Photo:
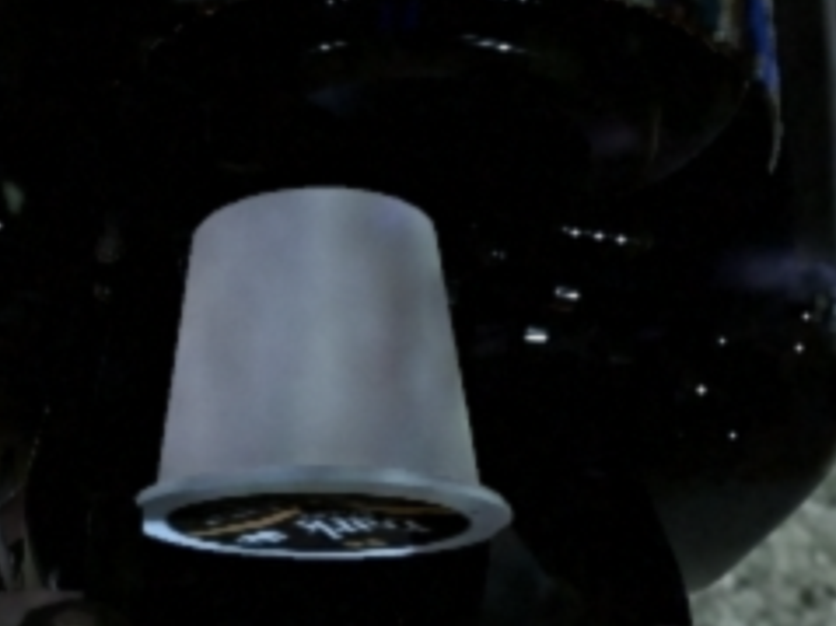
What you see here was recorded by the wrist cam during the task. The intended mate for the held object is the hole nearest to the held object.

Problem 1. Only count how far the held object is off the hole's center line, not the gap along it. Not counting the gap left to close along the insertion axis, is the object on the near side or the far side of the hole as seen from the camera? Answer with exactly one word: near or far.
far

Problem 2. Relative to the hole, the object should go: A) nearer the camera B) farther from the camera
A

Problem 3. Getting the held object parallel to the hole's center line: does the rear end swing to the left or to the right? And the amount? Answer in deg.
Left, 7°

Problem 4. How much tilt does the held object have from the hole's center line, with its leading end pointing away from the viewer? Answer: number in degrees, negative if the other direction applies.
1

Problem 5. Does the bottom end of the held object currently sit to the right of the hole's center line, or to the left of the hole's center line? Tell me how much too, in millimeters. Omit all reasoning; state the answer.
Left, 14.1 mm

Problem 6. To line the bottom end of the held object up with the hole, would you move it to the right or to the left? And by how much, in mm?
Right, 14.1 mm
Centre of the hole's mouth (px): (417, 162)
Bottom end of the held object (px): (311, 243)
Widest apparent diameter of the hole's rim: 327 px
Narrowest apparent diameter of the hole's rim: 153 px
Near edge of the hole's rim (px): (434, 76)
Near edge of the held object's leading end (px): (312, 187)
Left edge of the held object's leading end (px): (191, 246)
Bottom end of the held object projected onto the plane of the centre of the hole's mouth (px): (320, 168)
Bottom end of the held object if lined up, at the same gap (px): (410, 240)
